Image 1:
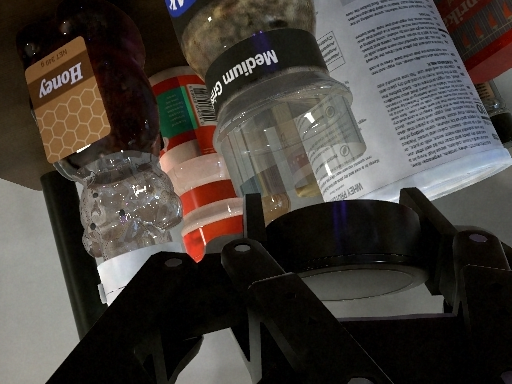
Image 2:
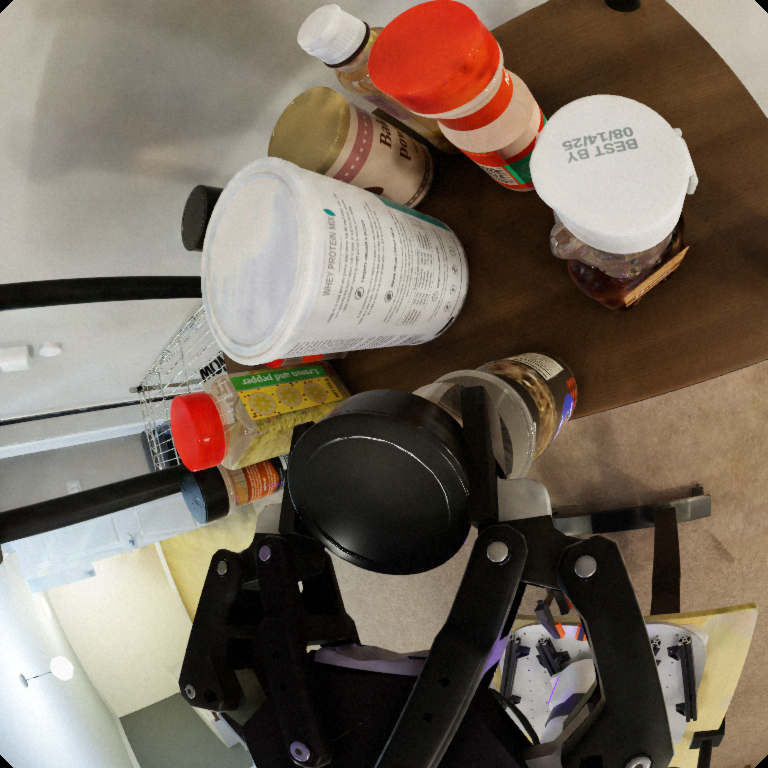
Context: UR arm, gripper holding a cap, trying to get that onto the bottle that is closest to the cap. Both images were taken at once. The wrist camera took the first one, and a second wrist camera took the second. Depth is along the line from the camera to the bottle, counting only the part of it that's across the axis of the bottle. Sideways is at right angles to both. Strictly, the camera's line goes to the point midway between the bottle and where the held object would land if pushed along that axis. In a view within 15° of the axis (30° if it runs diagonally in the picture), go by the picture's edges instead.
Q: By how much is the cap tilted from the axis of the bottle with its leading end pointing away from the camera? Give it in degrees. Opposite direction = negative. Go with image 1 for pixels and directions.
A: 16

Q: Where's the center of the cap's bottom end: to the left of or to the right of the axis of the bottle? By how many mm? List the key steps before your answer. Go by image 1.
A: Leading end at x=338, y=230, bottle at x=284, y=128
Gap along the axis ≈ 40.1 mm
Pushed straight on, it lands at x=299, y=125
Its miss has a component of 14.9 px to the right
Scale that way ≈ 2.82 px/mm
Offset = 14.9 / 2.82 = 5.3 mm
So: right, 5.3 mm

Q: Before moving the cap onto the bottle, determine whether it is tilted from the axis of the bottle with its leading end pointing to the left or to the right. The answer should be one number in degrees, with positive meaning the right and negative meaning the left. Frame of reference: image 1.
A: 13

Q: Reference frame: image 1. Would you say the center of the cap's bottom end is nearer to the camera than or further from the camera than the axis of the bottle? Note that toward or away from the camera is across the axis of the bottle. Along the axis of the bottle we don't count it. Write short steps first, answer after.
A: Image 1: leading end at x=338, y=230, bottle at x=284, y=128
Image 2: leading end at x=394, y=470, bottle at x=468, y=438
Let g be the gap along the axis, d the offset away from image 1's camera, and s the offset to the right in image 1
s ≈ 5.3 mm
In image 1 it looks 38.7 mm out along the axis: 0.95 g + 0.32 d - 0.01 s = 38.7
In image 2 it looks -3.2 mm across the axis (down is positive): -0.98 d - 0.19 s = -3.2
Solving: g = 40.0 mm, d = 2.2 mm
So: further
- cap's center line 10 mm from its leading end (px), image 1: x=342, y=258
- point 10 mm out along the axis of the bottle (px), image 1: x=293, y=154
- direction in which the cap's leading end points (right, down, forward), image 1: [-0.04, -0.90, 0.43]
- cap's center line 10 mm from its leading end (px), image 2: x=383, y=488
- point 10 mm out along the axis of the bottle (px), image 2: x=456, y=445
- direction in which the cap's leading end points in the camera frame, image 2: [0.32, -0.29, 0.90]
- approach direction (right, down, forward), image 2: [0.61, -0.14, 0.78]
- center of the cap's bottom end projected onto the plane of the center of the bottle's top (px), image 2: x=455, y=436
